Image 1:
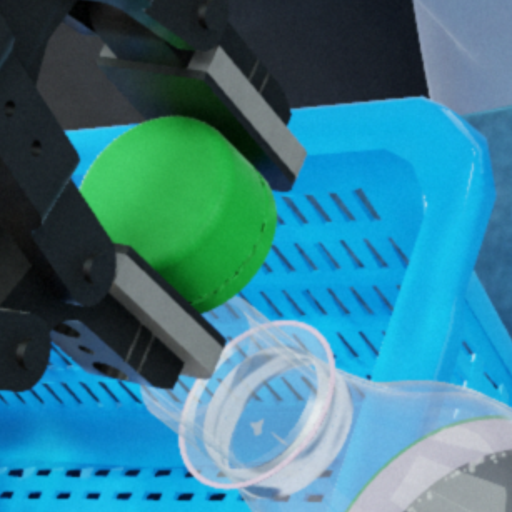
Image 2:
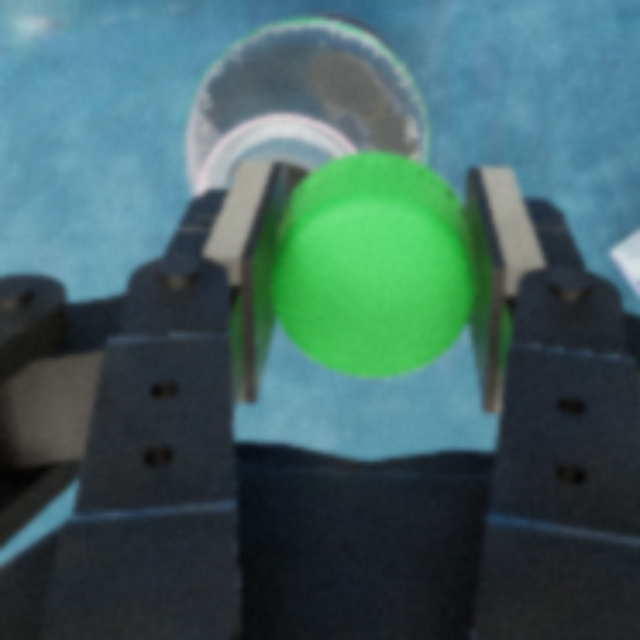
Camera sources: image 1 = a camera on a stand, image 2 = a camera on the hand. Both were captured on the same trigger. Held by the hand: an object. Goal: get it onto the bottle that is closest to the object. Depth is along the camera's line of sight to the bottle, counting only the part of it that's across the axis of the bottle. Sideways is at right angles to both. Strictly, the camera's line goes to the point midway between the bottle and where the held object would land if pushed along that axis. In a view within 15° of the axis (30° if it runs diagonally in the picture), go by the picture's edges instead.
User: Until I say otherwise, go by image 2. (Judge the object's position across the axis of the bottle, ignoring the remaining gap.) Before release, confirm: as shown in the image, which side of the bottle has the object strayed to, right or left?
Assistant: Right
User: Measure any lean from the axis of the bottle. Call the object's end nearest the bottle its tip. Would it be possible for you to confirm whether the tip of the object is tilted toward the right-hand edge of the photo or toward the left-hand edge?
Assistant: It is tilted toward the right-hand edge.
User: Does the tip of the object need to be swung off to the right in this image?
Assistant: No.
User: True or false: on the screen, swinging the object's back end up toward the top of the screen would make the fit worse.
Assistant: False
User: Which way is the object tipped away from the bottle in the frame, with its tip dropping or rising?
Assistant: rising
